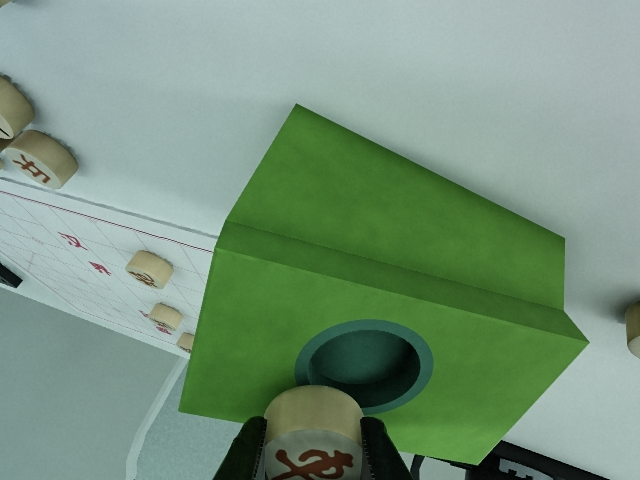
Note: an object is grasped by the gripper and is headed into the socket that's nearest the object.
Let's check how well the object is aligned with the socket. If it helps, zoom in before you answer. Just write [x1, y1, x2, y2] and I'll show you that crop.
[200, 180, 500, 480]
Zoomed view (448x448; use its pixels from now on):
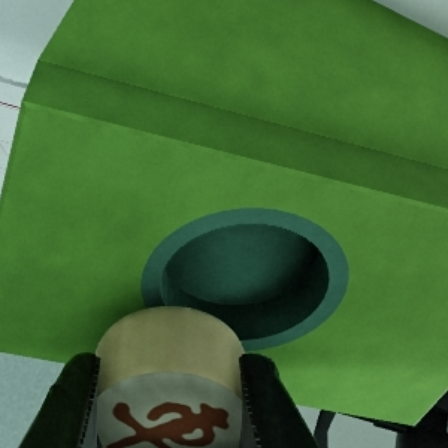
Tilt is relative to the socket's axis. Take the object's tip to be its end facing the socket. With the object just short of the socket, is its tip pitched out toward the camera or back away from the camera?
Back away from the camera
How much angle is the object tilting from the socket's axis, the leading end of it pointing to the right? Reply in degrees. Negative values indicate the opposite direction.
1
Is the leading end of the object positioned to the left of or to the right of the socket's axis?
left
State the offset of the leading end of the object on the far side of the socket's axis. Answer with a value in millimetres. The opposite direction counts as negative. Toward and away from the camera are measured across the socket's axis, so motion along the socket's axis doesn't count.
11
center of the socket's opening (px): (244, 286)
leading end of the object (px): (170, 357)
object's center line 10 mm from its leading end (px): (169, 414)
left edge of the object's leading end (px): (96, 360)
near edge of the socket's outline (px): (243, 223)
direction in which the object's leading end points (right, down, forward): [0.01, -0.44, 0.90]
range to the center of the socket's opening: 10.2 cm
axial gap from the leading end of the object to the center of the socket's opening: 4 mm
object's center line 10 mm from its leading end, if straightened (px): (170, 417)
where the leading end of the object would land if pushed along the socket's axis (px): (170, 334)
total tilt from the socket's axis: 5 degrees
